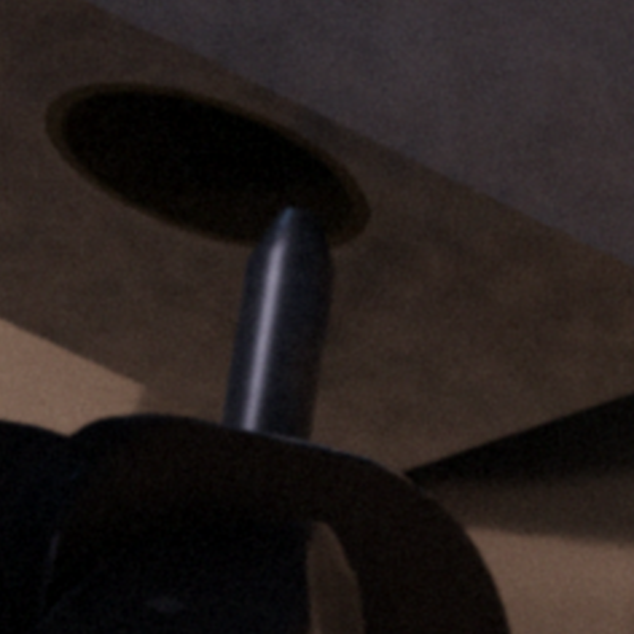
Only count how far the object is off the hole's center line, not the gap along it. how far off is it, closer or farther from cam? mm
closer, 2.1 mm
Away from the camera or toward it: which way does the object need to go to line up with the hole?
away
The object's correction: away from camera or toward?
Away from the camera.
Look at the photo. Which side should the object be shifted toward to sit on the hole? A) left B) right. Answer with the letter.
A
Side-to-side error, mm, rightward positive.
7.1 mm
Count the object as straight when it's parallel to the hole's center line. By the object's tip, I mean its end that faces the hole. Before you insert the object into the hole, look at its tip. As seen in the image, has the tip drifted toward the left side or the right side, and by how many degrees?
The left side, 9.0 degrees
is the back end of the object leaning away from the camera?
yes
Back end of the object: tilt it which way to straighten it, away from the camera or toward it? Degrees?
Toward the camera, 7.6°
